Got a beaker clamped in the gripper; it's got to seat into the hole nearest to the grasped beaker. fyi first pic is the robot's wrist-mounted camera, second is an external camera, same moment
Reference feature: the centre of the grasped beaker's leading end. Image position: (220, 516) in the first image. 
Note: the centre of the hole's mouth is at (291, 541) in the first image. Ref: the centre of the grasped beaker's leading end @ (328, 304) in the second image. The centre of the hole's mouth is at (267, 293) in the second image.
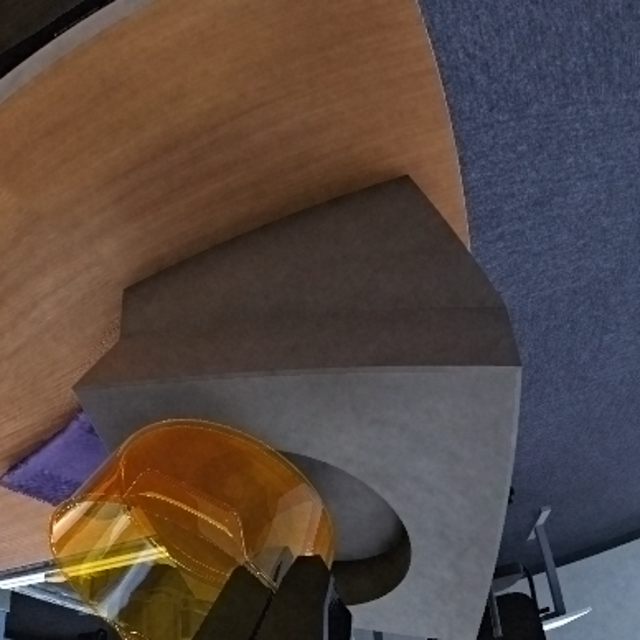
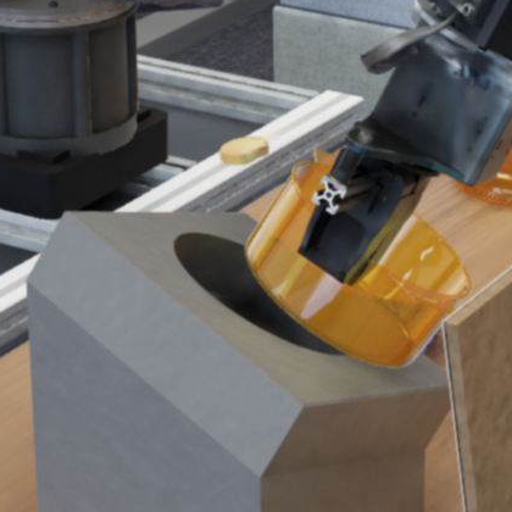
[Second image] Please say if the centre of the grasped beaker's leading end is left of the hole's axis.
No

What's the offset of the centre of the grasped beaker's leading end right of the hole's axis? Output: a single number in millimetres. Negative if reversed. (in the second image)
22.4

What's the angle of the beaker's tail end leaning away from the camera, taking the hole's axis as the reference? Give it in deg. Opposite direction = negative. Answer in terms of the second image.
-2

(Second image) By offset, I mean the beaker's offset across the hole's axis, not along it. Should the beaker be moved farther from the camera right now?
No

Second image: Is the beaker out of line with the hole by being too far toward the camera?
No

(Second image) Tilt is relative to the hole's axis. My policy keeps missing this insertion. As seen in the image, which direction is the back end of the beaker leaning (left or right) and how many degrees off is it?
Right, 5 degrees

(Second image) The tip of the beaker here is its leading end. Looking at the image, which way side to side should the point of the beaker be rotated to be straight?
Right
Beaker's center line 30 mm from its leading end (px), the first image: (178, 584)
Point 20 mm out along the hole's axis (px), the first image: (272, 588)
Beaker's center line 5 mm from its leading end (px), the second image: (335, 294)
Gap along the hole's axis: 4.7 mm
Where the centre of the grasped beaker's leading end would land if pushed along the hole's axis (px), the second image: (322, 313)
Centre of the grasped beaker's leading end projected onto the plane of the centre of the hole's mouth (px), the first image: (225, 506)
